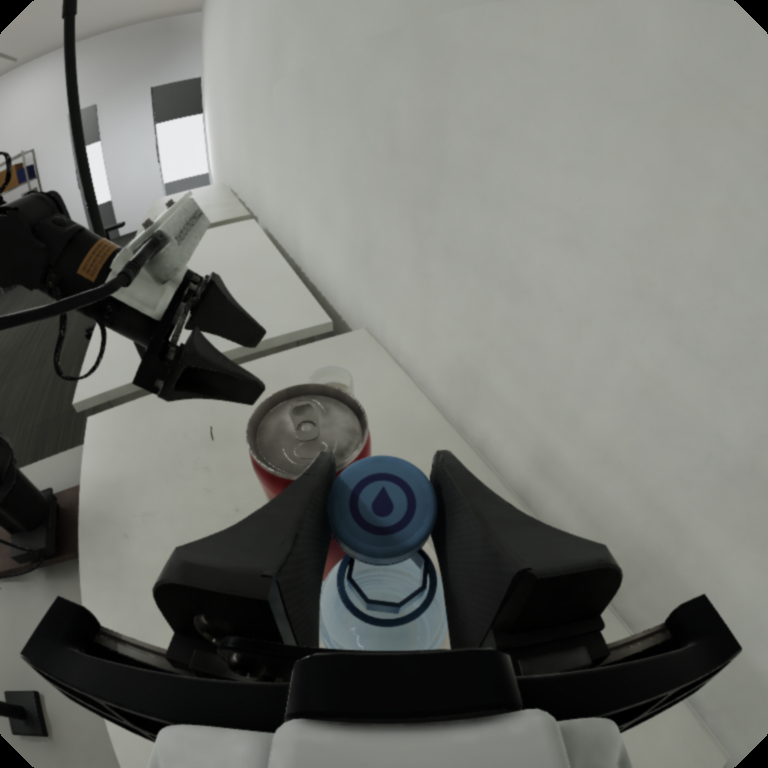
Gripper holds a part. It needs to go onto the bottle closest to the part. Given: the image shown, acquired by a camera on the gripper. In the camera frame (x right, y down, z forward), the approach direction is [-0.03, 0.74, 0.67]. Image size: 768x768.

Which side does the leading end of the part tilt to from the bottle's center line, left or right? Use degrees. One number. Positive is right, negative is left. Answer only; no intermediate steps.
-1
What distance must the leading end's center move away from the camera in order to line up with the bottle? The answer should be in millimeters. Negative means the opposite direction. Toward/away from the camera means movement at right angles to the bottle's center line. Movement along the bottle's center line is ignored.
-15
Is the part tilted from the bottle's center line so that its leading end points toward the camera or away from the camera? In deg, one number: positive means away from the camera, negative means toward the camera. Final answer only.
11
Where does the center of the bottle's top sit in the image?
(388, 568)
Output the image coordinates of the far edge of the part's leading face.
(385, 470)
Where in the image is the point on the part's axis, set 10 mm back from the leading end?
(382, 506)
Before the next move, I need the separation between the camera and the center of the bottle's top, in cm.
11.2 cm
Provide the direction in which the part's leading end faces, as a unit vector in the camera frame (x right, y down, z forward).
[-0.03, 0.60, 0.80]
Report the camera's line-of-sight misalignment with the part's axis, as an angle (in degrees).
16°
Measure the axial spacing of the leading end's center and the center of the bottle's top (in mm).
6 mm
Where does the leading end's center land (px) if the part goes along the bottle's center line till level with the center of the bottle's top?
(381, 525)
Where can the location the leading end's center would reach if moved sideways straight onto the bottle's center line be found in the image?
(389, 561)
